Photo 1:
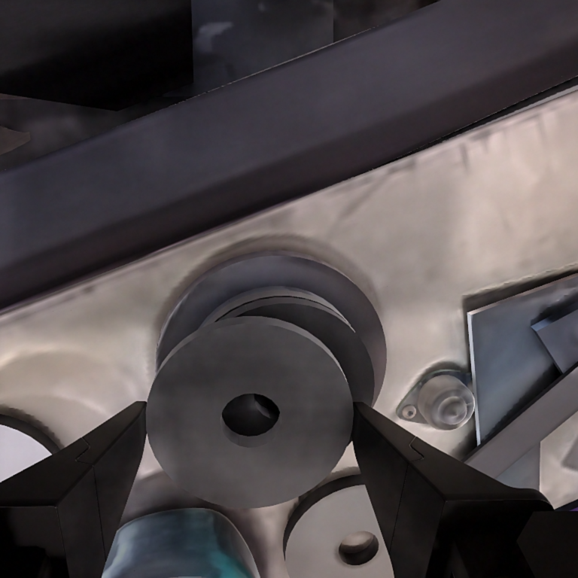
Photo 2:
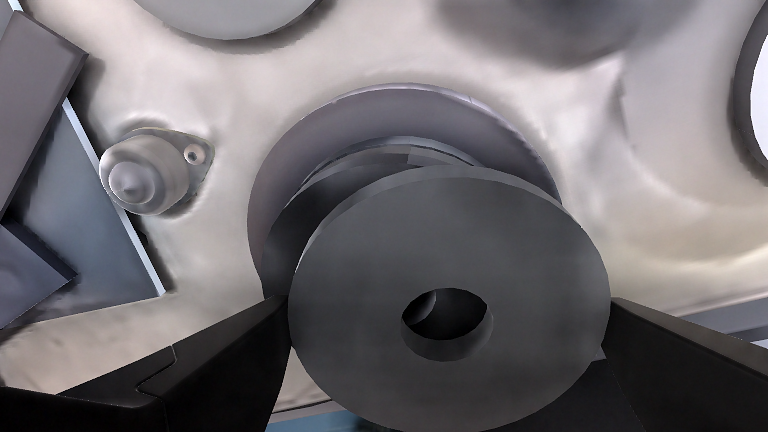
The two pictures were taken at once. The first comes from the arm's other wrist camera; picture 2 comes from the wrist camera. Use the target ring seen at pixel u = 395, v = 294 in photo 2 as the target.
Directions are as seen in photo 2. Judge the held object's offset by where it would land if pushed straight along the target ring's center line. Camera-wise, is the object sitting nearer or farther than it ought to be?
nearer

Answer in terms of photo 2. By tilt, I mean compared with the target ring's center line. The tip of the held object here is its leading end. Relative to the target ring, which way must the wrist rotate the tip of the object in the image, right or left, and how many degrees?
Right, 5 degrees

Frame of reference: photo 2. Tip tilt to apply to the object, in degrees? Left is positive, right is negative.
-5°

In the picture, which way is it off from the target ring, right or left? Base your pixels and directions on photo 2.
right
